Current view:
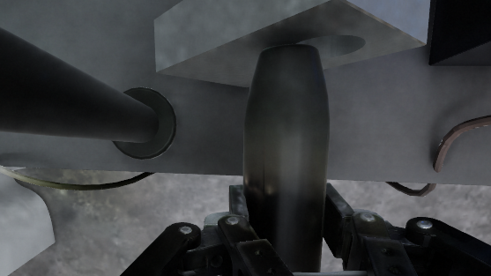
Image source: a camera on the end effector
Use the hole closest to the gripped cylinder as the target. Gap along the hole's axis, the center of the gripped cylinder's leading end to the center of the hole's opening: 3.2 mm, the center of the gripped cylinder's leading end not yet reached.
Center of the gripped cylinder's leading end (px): [288, 49]
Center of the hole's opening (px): [324, 48]
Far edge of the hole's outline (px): [322, 58]
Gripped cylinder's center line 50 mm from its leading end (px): [284, 164]
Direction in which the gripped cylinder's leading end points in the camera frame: [-0.02, -0.97, -0.26]
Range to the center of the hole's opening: 17.3 cm
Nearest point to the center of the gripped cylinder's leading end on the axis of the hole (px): [324, 55]
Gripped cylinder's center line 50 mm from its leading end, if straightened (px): [285, 165]
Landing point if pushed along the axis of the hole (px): [288, 41]
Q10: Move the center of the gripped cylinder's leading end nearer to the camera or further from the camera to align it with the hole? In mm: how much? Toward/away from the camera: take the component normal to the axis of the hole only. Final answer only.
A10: Further, 15.2 mm
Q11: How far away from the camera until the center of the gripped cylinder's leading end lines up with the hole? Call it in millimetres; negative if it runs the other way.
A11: 15.2
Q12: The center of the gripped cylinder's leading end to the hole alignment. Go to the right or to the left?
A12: Right
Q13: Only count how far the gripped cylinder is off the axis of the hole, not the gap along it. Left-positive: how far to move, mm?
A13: -15.6 mm
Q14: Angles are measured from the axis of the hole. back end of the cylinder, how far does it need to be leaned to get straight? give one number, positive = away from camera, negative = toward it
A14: -6°
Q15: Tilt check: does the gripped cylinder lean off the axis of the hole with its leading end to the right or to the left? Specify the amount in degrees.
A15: Right, 1°
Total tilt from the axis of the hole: 6°
